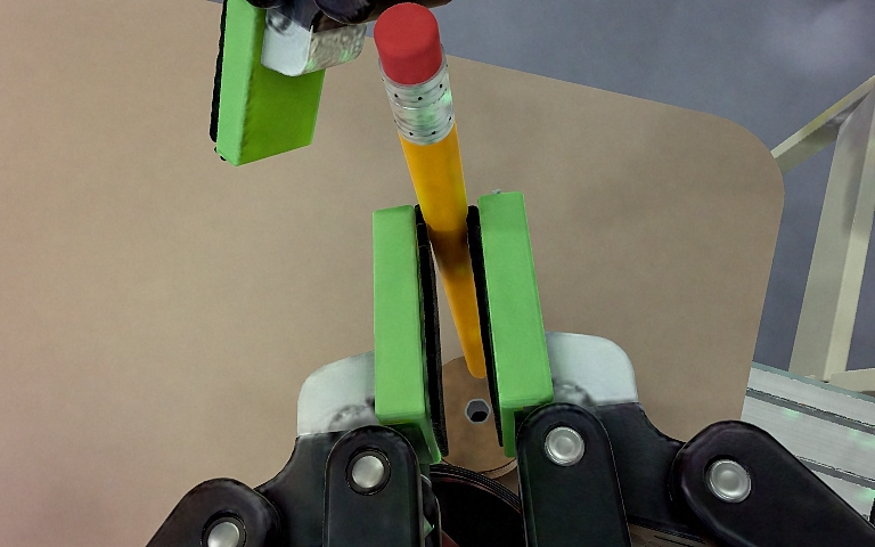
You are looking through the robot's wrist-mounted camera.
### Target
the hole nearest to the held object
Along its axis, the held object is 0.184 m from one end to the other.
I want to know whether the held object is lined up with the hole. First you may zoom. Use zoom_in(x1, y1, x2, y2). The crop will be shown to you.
zoom_in(410, 330, 550, 470)
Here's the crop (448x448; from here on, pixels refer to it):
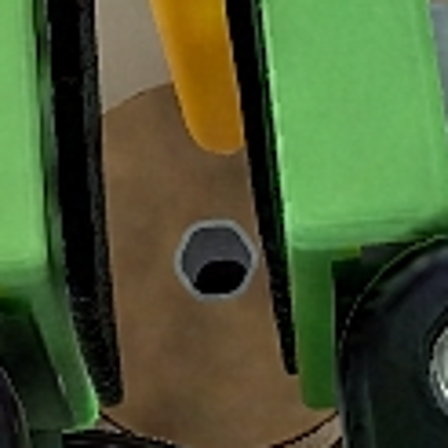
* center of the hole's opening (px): (215, 260)

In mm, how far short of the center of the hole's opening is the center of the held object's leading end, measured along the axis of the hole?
Hard to tell when looking along the axis: probably 0 to 16 mm. A look from the side would settle it.
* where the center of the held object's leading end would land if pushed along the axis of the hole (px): (231, 167)
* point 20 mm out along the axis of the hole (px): (208, 230)
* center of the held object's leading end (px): (228, 152)
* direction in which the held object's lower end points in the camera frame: [0.10, 0.34, 0.93]

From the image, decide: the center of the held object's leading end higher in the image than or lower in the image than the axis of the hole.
higher

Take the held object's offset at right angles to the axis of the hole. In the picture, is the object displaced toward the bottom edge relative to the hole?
No
